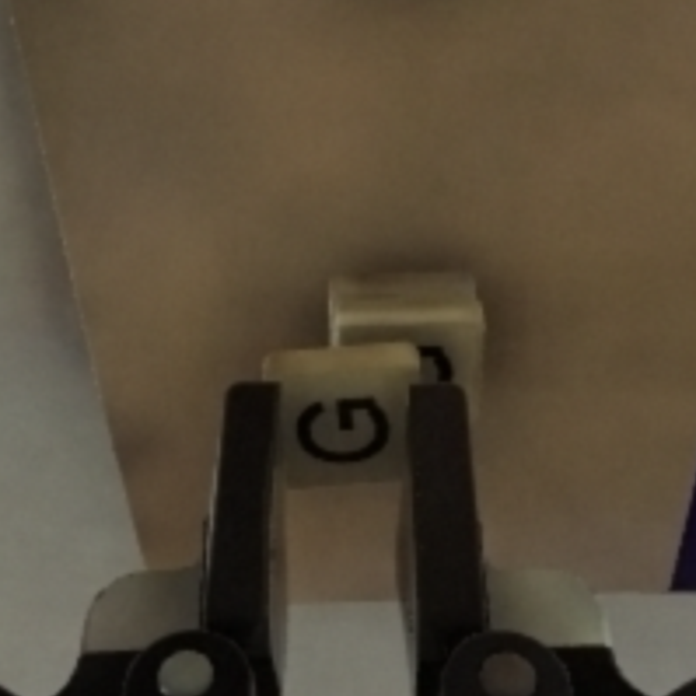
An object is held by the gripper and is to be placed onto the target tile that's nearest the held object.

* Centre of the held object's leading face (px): (347, 406)
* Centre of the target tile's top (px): (409, 378)
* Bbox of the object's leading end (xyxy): [262, 339, 426, 468]
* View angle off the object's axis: 39 degrees
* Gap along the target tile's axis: 6 mm
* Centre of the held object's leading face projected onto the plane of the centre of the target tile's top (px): (347, 376)
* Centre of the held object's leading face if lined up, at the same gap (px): (411, 408)

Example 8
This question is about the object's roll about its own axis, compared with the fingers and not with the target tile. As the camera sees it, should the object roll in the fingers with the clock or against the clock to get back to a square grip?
with the clock

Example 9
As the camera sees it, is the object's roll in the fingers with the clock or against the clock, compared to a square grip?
against the clock

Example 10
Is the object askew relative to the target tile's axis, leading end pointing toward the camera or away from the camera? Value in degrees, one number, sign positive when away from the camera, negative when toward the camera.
6

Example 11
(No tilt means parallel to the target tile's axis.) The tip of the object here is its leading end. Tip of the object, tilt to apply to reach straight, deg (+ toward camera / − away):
6°

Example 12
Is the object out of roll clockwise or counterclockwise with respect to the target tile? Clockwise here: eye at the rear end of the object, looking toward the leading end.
Counterclockwise
